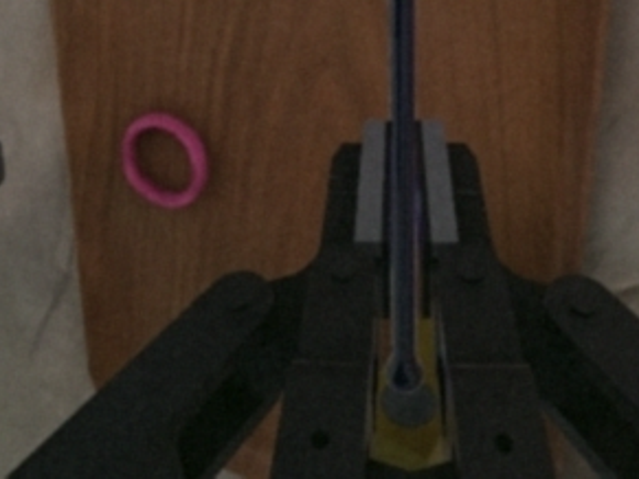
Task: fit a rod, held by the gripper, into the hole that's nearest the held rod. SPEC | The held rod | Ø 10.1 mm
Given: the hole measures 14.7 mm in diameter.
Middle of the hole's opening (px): [408, 401]
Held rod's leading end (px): [404, 384]
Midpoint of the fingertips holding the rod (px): [403, 169]
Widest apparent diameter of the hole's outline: 54 px
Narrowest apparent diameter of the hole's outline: 46 px
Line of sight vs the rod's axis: 45.1°
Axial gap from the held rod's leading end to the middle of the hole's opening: 14.8 mm
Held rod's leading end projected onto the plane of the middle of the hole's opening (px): [402, 431]
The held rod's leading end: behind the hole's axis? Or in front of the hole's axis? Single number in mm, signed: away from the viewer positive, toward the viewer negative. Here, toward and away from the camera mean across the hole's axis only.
-9.2
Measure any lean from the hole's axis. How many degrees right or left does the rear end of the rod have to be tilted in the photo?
2.2° right.
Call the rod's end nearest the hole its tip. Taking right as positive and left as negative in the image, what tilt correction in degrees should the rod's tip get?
-2.2°
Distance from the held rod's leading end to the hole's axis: 9.3 mm
